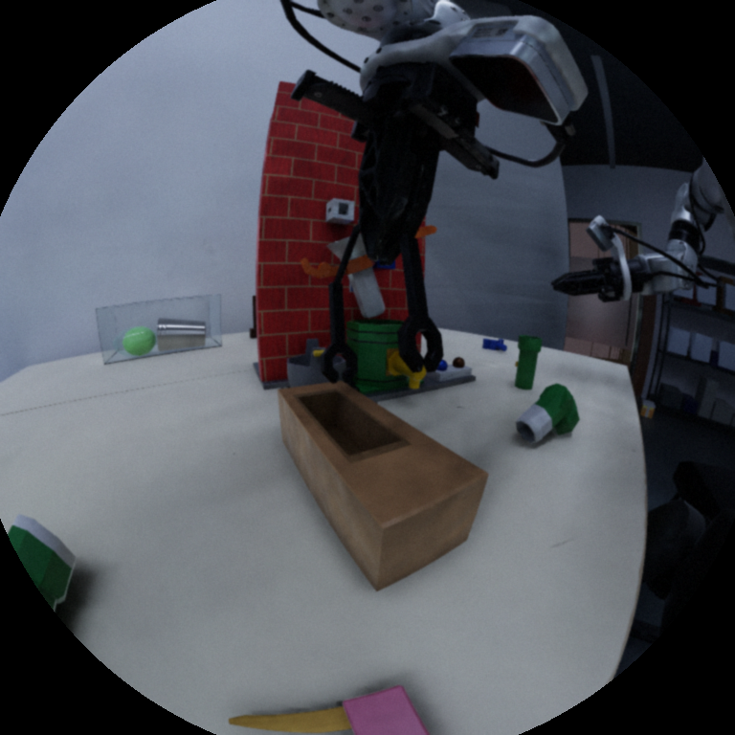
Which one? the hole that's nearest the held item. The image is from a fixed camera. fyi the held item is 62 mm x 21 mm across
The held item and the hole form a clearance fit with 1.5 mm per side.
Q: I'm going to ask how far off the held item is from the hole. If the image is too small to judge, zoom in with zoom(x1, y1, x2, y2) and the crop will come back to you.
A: zoom(200, 110, 590, 500)
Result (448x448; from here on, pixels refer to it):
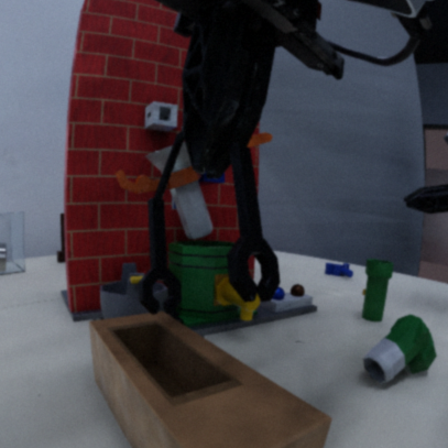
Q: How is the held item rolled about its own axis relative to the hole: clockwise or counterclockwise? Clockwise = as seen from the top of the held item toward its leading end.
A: counterclockwise
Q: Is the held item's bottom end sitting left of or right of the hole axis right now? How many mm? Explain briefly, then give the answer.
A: Leading end at [201, 309], hole at [162, 351]
Gap along the axis ≈ 19.6 mm
Pushed straight in, it lands at [199, 354]
Its miss has a component of 37.8 px right
Scale that way ≈ 2.43 px/mm
Offset = 37.8 / 2.43 = 15.6 mm
=> right, 15.6 mm
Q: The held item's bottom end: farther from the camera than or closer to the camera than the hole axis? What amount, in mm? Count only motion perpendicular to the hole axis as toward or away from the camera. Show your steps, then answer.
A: Leading end at [201, 309], hole at [162, 351]
Gap along the axis ≈ 19.6 mm
Pushed straight in, it lands at [199, 354]
Its miss has a component of 2.2 px closer to the camera
Scale that way ≈ 1.04 px/mm
Offset = 2.2 / 1.04 = 2.1 mm
=> closer, 2.1 mm
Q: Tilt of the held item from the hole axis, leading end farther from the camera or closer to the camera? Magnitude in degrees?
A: closer, 20 deg
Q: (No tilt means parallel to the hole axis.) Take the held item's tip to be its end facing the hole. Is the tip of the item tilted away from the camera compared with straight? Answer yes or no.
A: no
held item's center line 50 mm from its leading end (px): [192, 189]
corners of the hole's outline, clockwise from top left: [112, 330], [156, 323], [232, 379], [170, 397]
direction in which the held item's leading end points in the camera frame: [0.07, 0.99, -0.09]
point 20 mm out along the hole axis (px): [161, 305]
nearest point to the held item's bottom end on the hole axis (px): [161, 306]
